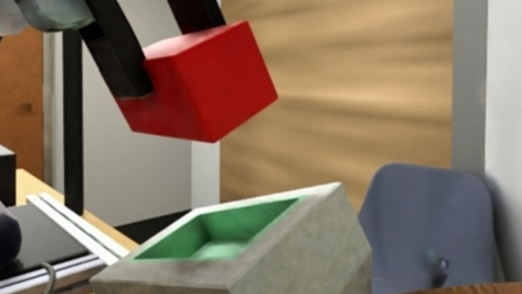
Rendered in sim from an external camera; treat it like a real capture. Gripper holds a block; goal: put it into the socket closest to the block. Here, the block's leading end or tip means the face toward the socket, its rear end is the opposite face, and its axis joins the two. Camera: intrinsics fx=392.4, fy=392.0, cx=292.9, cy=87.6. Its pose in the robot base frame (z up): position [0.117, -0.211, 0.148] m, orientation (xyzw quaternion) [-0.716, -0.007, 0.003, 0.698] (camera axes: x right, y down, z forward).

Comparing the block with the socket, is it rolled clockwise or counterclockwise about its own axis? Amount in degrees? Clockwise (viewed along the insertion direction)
9 deg clockwise
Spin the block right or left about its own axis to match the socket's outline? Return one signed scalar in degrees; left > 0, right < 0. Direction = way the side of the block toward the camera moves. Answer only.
-9
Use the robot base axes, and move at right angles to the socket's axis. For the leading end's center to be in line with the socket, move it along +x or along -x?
-x
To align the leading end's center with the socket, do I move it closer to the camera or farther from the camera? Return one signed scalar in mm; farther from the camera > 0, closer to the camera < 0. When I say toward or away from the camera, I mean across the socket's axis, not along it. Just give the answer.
-7.3
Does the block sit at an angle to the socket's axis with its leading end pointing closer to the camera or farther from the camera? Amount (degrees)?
17 deg farther
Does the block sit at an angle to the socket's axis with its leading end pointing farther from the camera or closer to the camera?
Farther
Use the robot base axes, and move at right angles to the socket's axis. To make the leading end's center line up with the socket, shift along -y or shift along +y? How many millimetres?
10.8 mm -y
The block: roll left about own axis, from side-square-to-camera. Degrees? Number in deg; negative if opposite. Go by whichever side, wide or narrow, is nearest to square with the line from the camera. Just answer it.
-27
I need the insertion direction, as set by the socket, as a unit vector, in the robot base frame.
[0.42, 0.00, -0.91]
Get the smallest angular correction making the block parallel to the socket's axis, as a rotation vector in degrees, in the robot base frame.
[-15, -4, -7]
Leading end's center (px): (200, 117)
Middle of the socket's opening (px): (211, 230)
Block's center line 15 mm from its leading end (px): (182, 80)
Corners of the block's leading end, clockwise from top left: (132, 133), (190, 99), (281, 98), (214, 145)
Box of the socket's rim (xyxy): [131, 196, 301, 259]
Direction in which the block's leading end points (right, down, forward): [0.34, 0.89, 0.30]
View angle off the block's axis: 74 deg
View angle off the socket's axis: 76 deg
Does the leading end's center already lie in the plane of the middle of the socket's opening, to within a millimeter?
No
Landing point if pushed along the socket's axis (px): (241, 208)
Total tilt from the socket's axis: 17 deg
